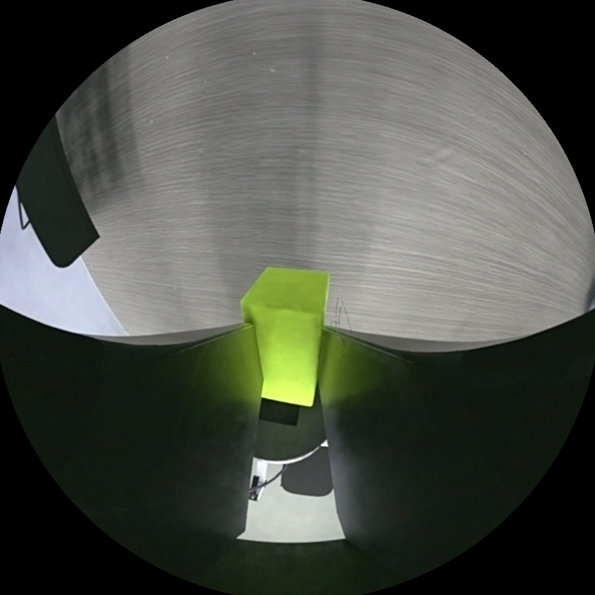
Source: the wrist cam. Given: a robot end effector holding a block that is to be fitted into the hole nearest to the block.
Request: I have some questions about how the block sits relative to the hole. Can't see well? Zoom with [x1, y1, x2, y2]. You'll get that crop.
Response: [170, 230, 400, 460]
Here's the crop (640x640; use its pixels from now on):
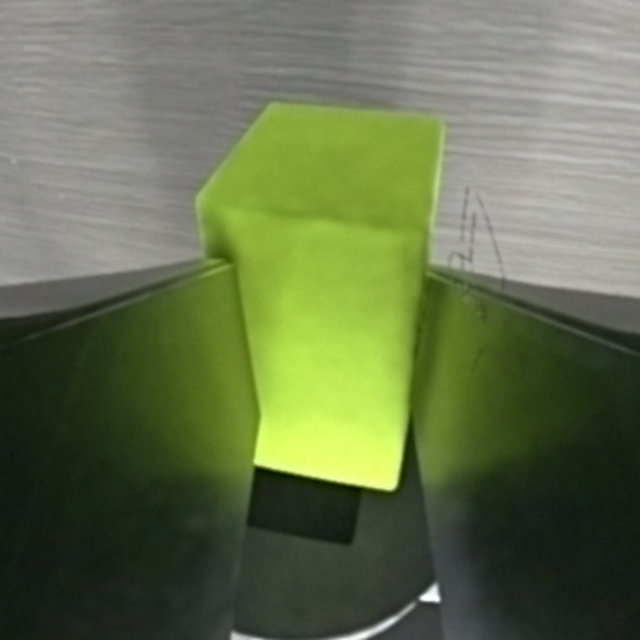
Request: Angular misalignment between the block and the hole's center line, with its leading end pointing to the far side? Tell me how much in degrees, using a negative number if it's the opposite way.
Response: -11
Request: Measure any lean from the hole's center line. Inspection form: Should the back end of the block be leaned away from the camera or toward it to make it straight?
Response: The back end should be leaned 11° toward the camera.
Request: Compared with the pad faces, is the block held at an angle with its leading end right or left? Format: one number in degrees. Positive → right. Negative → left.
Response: 0
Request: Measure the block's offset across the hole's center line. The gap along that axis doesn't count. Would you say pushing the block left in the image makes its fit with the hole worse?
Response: No
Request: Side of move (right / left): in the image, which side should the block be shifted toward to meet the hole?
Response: Left
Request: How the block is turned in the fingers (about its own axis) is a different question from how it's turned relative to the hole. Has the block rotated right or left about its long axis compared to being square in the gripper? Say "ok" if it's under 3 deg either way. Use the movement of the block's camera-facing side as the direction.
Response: left
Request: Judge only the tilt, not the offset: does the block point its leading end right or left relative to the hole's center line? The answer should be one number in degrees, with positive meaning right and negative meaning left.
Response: -1
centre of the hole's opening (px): (294, 464)
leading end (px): (335, 416)
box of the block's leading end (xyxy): [244, 351, 415, 492]
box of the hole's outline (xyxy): [207, 389, 375, 546]
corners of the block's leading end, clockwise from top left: (287, 351), (415, 371), (395, 492), (244, 463)
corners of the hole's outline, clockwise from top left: (245, 389), (375, 411), (352, 546), (207, 516)
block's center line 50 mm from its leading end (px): (334, 155)
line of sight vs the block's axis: 36 deg
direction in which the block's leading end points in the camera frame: [-0.02, 0.85, 0.52]
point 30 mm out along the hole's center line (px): (282, 402)
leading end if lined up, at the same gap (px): (284, 415)
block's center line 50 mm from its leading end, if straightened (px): (334, 207)
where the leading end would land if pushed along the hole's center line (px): (336, 465)
